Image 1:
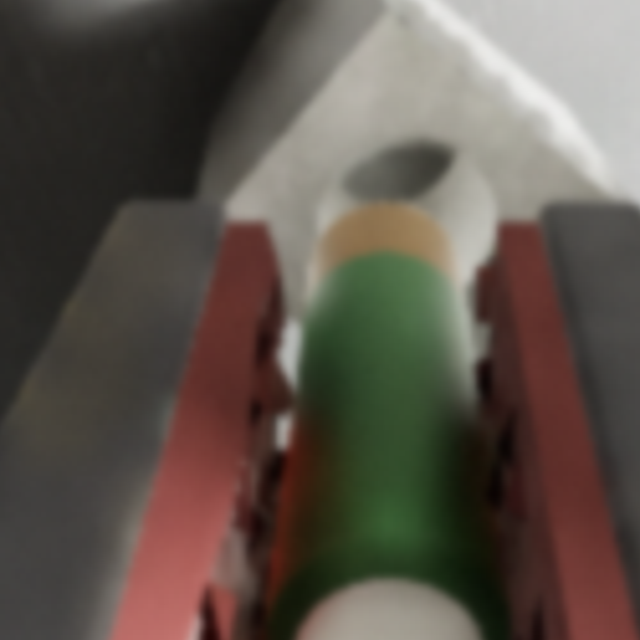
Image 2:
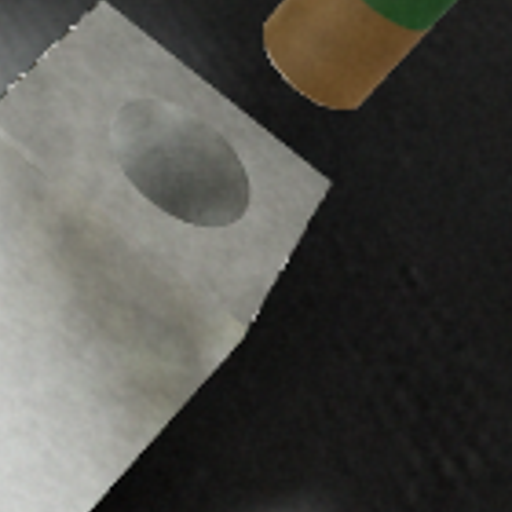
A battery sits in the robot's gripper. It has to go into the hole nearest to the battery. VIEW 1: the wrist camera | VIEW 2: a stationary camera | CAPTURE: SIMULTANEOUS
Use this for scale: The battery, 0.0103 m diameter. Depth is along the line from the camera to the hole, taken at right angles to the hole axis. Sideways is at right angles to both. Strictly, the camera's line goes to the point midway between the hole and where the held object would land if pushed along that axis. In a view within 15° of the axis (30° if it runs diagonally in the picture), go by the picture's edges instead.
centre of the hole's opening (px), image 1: (407, 223)
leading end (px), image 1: (384, 265)
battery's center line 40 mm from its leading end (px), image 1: (388, 599)
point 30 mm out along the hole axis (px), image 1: (445, 388)
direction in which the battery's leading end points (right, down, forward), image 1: [0.01, -0.34, 0.94]
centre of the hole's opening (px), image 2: (181, 161)
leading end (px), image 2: (302, 73)
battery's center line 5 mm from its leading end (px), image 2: (338, 34)
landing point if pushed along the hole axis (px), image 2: (212, 184)
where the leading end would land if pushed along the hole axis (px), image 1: (373, 199)
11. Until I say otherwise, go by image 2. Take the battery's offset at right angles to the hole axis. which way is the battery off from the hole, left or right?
right
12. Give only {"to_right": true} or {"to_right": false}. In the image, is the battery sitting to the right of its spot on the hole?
{"to_right": true}
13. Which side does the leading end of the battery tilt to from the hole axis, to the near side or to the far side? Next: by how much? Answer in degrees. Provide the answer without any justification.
near side, 2.3 degrees
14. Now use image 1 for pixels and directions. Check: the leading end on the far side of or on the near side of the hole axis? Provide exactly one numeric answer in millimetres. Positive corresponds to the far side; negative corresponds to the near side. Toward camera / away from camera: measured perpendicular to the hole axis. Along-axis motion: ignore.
-2.5
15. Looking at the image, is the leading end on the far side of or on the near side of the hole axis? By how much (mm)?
near side, 2.5 mm
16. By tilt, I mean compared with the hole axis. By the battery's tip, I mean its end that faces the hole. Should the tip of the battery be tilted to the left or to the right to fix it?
The tip should be tilted to the left.
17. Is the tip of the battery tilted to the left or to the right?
The tip is tilted to the right.
